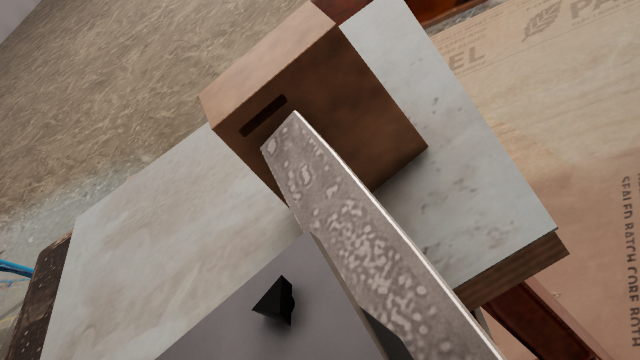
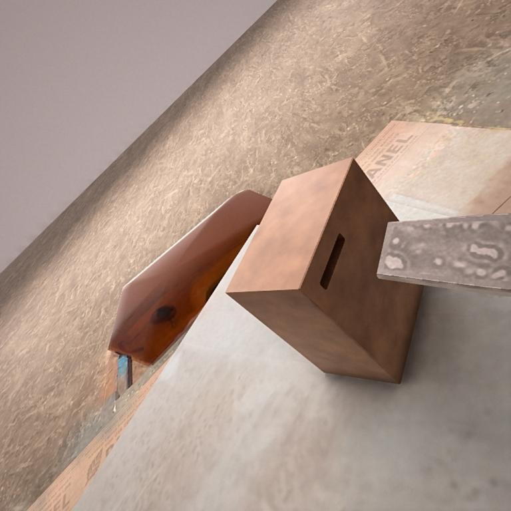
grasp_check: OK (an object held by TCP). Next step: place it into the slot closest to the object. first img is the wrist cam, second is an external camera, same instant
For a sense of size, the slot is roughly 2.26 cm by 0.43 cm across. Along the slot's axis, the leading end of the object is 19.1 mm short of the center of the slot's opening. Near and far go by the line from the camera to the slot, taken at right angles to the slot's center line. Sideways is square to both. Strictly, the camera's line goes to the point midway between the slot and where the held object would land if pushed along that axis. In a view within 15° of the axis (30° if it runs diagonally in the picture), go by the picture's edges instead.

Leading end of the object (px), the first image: [279, 131]
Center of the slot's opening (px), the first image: [263, 115]
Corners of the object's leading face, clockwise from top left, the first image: [294, 109], [299, 113], [264, 152], [258, 149]
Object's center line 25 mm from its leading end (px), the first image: [306, 169]
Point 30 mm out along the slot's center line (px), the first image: [280, 147]
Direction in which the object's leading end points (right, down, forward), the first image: [-0.41, -0.57, 0.71]
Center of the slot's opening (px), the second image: [332, 260]
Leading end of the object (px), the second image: [383, 249]
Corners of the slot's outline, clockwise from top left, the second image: [339, 232], [345, 239], [326, 290], [319, 284]
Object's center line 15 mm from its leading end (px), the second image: [433, 251]
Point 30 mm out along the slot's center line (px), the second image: [414, 251]
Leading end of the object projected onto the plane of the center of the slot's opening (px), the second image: [335, 255]
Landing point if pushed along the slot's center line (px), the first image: [268, 112]
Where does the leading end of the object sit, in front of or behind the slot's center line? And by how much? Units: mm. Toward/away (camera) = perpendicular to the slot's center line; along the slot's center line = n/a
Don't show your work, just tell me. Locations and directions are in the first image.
0 mm
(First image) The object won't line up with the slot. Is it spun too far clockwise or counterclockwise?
It's spun 10° too far counterclockwise.
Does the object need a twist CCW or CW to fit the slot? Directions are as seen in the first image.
It needs a 10° twist CW.
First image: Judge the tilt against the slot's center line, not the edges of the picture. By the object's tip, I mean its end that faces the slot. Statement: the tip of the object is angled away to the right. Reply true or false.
false
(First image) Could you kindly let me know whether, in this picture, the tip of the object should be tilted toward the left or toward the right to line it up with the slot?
The tip should be tilted toward the right.
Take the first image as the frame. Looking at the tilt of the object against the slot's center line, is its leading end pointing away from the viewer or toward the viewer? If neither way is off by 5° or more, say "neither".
Toward
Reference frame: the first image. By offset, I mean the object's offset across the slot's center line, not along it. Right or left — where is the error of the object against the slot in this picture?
Right
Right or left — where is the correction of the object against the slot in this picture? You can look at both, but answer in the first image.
Left
